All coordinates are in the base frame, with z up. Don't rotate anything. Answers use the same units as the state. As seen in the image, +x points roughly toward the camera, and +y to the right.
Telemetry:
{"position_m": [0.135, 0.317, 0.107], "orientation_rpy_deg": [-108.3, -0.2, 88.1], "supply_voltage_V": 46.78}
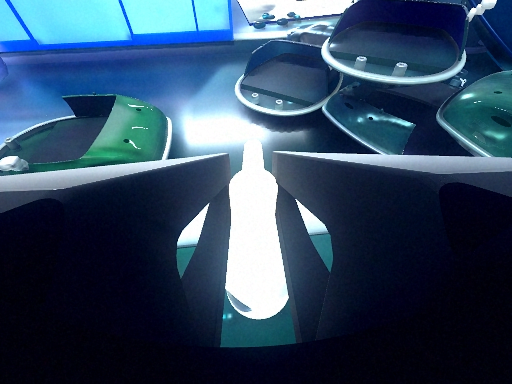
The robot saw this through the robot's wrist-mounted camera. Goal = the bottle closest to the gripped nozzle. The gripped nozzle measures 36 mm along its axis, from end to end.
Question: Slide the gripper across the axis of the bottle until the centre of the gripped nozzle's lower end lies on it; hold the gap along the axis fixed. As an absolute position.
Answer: [0.131, 0.320, 0.107]

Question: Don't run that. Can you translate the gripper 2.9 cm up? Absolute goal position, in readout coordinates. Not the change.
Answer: [0.135, 0.317, 0.136]

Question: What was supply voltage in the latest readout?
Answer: 46.78 V
